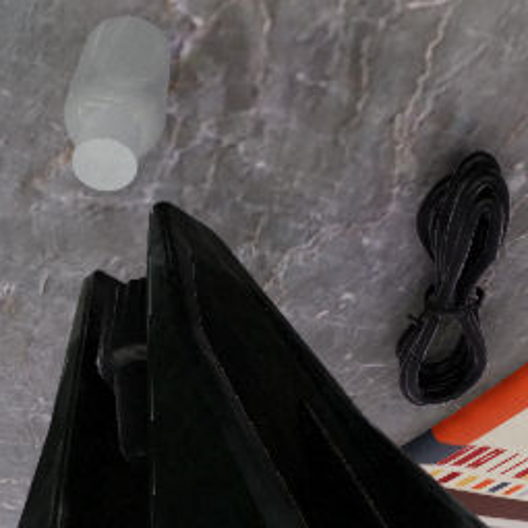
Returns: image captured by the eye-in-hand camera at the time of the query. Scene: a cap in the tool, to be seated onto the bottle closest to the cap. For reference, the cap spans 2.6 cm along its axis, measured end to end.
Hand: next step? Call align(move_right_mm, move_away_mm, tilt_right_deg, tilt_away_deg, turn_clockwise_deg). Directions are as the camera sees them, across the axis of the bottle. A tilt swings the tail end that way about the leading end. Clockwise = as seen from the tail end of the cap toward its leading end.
align(-11.1, -5.0, 0, 0, 0)

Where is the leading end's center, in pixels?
(154, 310)

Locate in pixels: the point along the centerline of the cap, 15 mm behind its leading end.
(149, 394)

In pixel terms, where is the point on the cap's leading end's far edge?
(149, 340)

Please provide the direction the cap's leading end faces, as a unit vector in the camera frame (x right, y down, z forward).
[0.00, -0.66, 0.75]

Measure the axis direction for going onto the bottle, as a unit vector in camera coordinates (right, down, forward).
[0.01, -0.67, 0.75]

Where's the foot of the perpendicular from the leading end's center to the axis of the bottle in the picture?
(82, 278)

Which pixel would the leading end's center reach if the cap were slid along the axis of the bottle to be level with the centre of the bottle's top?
(163, 195)

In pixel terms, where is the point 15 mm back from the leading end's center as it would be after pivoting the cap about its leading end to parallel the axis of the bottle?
(149, 394)
